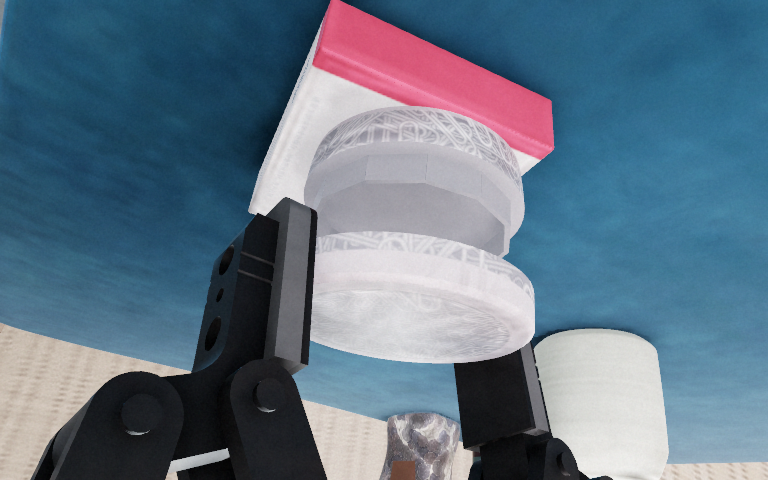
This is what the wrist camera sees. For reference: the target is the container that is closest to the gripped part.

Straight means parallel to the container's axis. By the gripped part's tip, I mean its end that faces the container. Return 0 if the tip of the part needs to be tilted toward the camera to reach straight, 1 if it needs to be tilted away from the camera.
1

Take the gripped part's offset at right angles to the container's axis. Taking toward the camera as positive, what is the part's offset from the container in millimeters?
8 mm

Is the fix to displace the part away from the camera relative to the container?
Yes

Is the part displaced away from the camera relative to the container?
No
